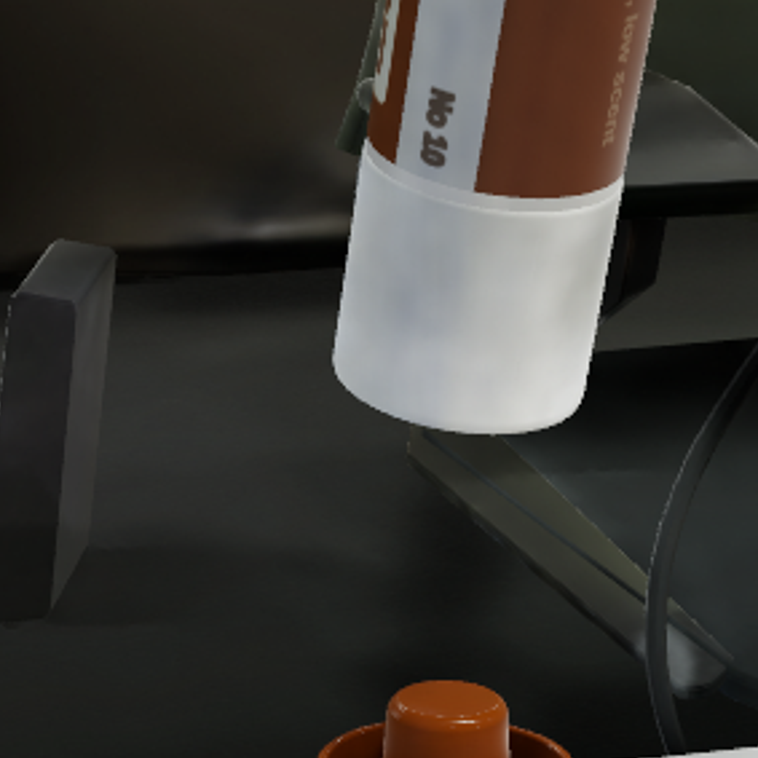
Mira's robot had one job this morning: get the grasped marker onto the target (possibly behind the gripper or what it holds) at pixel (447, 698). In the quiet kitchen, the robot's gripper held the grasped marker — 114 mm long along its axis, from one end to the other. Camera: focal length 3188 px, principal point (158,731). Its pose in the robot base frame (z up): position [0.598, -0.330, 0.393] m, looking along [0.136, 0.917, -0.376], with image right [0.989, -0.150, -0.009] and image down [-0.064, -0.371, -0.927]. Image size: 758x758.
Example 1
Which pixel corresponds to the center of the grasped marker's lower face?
(457,379)
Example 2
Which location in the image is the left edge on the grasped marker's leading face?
(332,362)
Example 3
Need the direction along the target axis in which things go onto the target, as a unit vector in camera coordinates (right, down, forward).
[0.01, 0.93, 0.38]
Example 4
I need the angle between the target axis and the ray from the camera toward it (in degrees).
69
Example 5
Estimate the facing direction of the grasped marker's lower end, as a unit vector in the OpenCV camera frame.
[-0.10, 0.85, 0.52]
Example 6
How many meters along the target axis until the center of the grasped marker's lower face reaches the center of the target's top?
0.024 m
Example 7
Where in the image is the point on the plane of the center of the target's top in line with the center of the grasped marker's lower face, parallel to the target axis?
(448,697)
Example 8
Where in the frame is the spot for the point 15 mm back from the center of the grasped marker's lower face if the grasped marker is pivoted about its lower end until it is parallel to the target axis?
(463,167)
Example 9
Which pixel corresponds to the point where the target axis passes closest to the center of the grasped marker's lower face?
(456,380)
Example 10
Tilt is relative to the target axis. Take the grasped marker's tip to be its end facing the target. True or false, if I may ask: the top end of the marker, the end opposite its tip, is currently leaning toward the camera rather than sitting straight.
True
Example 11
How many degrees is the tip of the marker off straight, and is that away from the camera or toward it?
9°, away from the camera
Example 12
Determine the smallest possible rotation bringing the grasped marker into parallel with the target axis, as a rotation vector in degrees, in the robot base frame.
[-10, -5, 0]
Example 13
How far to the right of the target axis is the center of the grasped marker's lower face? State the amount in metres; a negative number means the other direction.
0.000
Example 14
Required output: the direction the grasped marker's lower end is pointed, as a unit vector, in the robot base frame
[-0.08, 0.18, -0.98]
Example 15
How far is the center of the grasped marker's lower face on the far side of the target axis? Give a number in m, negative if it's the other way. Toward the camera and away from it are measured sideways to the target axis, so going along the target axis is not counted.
0.000
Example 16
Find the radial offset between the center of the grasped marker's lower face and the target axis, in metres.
0.000
